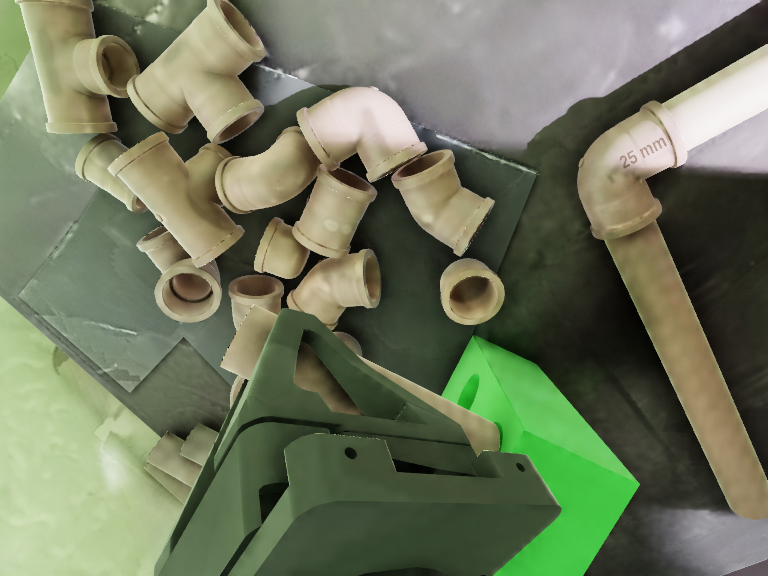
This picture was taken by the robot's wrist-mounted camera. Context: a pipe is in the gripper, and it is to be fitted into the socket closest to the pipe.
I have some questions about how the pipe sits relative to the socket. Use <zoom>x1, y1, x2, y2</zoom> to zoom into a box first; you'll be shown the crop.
<zoom>300, 296, 580, 576</zoom>
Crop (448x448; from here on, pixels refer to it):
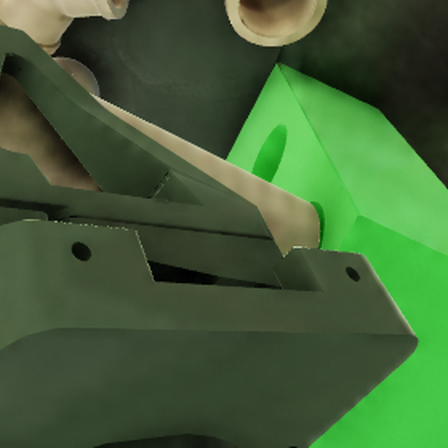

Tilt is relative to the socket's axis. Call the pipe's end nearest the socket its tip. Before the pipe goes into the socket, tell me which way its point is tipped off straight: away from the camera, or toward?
Away

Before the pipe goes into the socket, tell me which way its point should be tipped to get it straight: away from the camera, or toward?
Toward

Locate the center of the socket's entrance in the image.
(295, 254)

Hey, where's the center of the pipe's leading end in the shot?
(289, 250)

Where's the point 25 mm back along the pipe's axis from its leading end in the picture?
(207, 210)

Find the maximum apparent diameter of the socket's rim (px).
116 px

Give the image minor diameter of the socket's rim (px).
40 px

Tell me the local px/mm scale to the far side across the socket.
1.4

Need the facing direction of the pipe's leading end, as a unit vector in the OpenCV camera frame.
[0.87, 0.46, 0.17]

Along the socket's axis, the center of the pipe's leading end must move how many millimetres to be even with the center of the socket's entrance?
2.5 mm

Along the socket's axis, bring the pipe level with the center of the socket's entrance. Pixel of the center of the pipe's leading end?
(298, 254)
